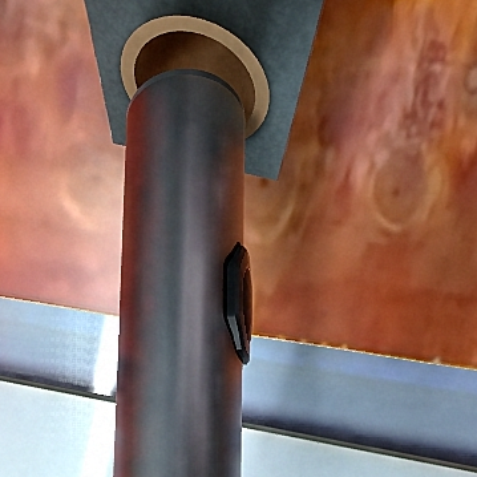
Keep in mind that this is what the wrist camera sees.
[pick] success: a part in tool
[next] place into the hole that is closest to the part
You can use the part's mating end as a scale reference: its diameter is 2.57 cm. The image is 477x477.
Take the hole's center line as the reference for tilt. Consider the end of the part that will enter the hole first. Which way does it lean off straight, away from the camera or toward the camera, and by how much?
Away from the camera, 7°
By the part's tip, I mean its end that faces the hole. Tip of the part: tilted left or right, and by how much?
Left by 12°
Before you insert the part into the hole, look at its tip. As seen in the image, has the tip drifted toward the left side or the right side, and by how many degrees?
The left side, 12 degrees
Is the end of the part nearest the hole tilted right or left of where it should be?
left
